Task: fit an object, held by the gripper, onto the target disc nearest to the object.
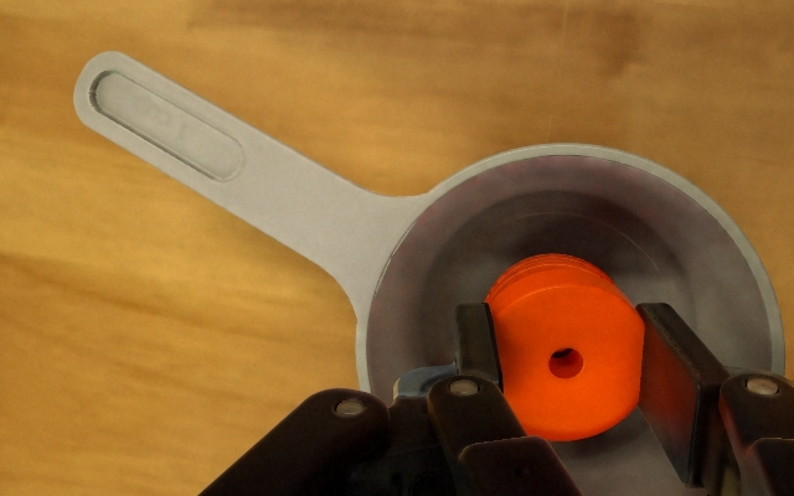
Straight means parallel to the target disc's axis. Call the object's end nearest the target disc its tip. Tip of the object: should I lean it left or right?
Right.

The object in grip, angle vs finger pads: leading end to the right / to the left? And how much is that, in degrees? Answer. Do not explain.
0°

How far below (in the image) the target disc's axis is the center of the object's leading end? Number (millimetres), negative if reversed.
0.0

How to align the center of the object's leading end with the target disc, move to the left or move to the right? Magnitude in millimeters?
0.1 mm left

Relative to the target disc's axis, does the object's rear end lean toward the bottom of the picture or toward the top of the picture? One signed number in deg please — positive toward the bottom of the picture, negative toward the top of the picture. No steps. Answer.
18

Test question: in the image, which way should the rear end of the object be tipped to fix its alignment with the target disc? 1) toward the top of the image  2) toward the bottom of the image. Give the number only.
1
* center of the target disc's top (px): [555, 339]
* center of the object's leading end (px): [557, 345]
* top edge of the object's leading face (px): [562, 267]
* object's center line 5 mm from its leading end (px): [561, 355]
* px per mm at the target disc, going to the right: 4.3
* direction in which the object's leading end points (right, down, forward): [0.04, -0.32, 0.95]
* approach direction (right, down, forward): [0.18, -0.01, 0.98]
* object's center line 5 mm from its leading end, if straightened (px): [558, 348]
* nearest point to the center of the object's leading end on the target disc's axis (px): [556, 345]
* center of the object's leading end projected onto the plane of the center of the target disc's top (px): [555, 339]
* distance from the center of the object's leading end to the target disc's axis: 0.1 mm
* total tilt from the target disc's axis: 20°
